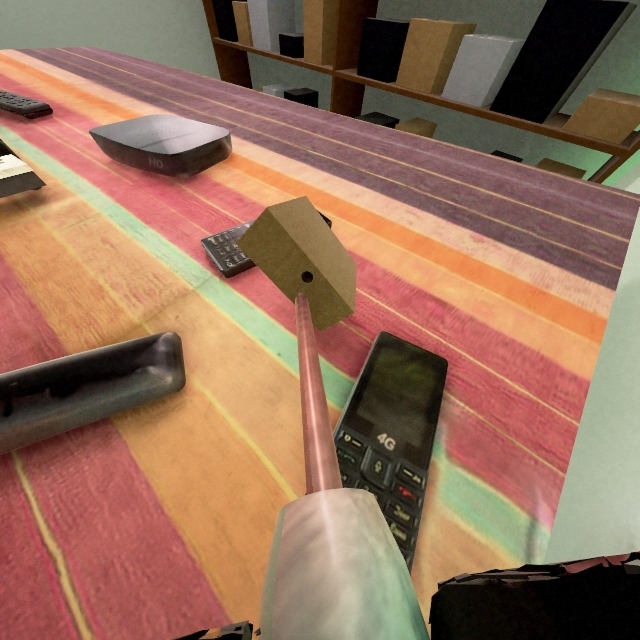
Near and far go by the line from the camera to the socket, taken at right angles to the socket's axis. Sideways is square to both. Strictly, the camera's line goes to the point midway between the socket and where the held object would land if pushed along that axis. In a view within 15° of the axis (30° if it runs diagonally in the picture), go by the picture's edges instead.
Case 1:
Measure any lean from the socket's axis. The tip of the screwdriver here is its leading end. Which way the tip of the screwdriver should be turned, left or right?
It should be turned to the right.
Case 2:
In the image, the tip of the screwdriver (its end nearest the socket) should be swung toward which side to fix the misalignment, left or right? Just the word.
right
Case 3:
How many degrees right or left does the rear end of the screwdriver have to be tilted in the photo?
13.4° left.
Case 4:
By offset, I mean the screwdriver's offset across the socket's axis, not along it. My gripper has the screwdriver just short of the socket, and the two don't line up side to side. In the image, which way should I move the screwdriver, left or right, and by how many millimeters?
Left, 1.0 mm
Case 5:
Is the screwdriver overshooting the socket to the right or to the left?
right
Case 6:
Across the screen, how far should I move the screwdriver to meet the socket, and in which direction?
1.0 mm to the left
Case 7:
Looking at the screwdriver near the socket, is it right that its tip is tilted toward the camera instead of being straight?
No
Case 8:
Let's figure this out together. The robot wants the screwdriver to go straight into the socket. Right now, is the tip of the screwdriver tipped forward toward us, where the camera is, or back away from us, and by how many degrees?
Back away from us, 10.3 degrees.
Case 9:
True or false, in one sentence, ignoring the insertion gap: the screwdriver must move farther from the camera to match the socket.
True, it must move farther from the camera.
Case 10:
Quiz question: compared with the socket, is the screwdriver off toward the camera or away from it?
Toward it
